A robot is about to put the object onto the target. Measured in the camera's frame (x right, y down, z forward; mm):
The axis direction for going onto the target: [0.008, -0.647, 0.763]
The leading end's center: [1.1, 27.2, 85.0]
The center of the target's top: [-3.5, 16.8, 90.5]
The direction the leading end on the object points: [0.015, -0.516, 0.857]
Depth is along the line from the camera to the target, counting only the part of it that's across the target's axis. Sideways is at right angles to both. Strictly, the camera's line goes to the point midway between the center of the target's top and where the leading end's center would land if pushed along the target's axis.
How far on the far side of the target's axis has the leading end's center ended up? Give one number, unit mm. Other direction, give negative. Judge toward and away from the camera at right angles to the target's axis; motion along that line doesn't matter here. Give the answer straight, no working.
4.3
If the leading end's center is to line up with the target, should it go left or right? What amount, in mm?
left, 4.7 mm
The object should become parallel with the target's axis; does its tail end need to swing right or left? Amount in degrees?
right, 1 deg
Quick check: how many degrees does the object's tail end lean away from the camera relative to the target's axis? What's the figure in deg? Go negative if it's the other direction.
-9
